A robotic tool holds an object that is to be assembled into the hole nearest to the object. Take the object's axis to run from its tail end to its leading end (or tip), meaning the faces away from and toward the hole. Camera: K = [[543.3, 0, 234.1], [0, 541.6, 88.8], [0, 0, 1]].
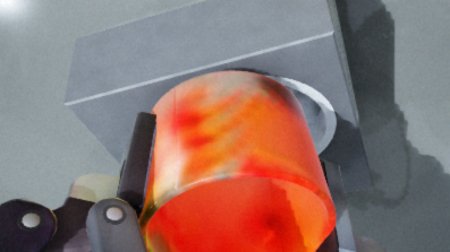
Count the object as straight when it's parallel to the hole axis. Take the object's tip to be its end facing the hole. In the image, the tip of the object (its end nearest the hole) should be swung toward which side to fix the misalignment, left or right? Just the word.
right
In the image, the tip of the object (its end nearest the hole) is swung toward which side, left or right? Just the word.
left
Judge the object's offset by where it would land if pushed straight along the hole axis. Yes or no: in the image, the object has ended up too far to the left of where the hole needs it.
Yes
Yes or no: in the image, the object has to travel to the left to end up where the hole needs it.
No
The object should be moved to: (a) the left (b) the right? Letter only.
b
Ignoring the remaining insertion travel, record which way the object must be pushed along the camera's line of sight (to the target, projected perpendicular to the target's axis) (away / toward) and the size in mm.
Away, 12.8 mm
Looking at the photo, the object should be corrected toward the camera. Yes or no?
No
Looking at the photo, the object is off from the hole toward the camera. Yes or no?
Yes
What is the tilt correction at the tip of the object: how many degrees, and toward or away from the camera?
6° toward the camera
